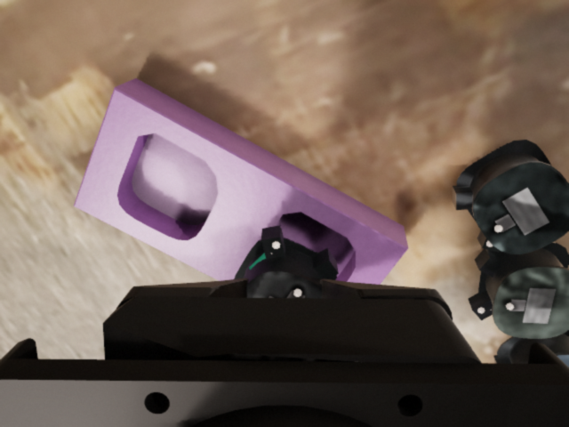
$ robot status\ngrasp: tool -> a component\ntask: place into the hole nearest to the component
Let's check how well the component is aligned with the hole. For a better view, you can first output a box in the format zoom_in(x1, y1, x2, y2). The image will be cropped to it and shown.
zoom_in(190, 190, 400, 400)
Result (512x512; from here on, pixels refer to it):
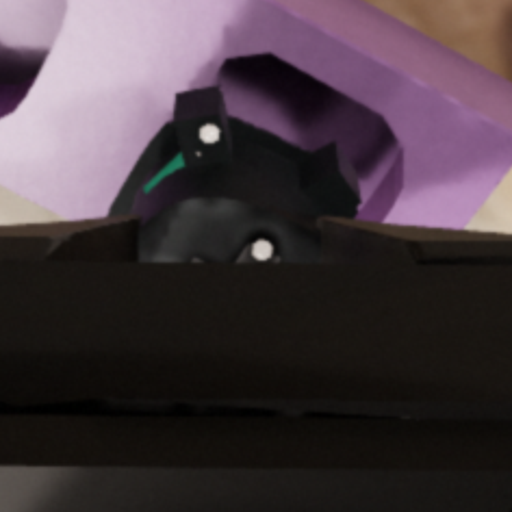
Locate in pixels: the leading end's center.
(234, 206)
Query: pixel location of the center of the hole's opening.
(281, 178)
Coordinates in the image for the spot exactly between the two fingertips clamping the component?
(229, 255)
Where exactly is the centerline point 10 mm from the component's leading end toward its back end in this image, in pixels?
(234, 245)
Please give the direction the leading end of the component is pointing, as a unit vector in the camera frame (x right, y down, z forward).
[0.00, -0.48, 0.88]
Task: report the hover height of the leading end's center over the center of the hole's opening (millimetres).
9 mm
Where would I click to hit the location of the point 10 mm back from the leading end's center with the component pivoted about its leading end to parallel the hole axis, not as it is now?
(226, 242)
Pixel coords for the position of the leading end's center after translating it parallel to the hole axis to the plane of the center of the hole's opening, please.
(241, 178)
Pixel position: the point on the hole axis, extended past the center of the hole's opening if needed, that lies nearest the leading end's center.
(277, 207)
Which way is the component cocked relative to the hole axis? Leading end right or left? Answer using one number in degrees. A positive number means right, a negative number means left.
-7
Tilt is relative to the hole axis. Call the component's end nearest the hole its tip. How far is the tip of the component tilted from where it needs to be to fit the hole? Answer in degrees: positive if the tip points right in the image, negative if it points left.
-7°
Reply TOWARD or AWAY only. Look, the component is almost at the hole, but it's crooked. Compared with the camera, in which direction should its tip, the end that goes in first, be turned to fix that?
AWAY
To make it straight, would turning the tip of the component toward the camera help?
No
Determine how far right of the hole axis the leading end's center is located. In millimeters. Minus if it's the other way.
-7
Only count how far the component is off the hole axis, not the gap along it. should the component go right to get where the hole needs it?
yes
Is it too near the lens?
No
